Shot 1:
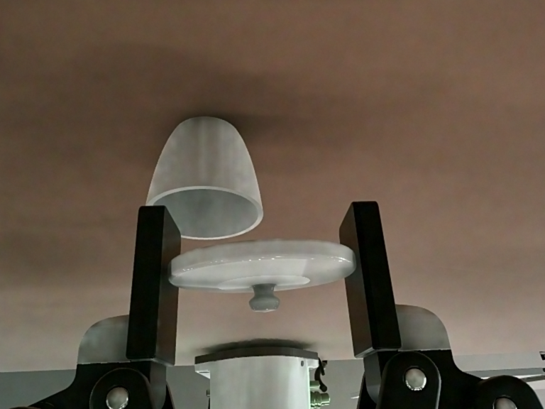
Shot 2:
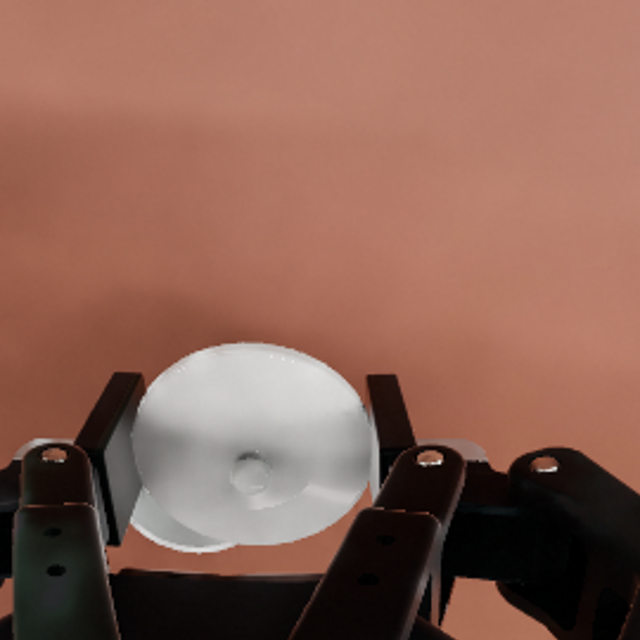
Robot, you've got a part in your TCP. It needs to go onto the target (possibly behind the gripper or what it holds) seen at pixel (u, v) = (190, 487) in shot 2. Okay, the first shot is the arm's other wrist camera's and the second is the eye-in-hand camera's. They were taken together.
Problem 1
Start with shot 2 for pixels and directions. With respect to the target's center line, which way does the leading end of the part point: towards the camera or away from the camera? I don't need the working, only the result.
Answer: Towards
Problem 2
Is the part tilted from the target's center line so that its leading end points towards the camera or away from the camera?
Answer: Towards
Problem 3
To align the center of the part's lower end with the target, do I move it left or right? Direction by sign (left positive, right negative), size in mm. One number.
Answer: 12.3
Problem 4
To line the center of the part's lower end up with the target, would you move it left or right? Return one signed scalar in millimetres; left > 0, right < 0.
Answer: 12.3
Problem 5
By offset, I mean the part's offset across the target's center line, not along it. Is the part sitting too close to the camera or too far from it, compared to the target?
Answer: Too close
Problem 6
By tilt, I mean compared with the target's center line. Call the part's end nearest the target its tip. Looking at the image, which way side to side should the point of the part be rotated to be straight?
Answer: Right
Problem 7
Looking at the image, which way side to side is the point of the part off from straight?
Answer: Left
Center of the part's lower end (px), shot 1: (262, 262)
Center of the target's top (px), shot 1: (205, 216)
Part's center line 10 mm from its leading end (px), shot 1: (264, 298)
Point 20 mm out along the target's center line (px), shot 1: (204, 267)
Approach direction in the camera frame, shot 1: [-0.06, -0.88, 0.47]
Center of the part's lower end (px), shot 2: (253, 446)
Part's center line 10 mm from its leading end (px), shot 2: (251, 473)
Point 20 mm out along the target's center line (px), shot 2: (179, 526)
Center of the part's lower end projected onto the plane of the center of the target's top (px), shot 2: (259, 396)
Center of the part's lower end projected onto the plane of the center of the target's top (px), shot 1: (257, 174)
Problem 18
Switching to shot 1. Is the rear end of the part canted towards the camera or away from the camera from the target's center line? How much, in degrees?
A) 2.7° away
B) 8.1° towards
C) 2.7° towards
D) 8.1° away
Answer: D
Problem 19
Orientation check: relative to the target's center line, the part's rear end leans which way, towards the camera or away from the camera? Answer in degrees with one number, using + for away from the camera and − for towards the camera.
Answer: 8.1
